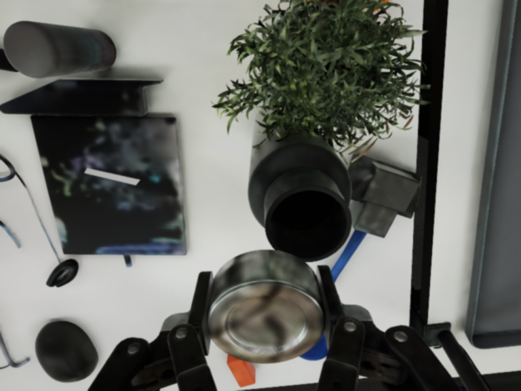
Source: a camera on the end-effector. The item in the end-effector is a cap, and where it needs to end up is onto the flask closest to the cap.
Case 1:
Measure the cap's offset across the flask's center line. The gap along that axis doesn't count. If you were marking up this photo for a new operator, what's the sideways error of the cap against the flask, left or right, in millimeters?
Left, 28.2 mm
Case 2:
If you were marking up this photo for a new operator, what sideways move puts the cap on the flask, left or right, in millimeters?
Right, 28.2 mm
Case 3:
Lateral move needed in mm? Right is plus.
28.2 mm
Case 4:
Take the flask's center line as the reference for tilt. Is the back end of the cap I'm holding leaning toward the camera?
No.
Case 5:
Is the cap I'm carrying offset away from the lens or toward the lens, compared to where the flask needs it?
It's offset away from the lens.
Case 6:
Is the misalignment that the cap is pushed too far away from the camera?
Yes
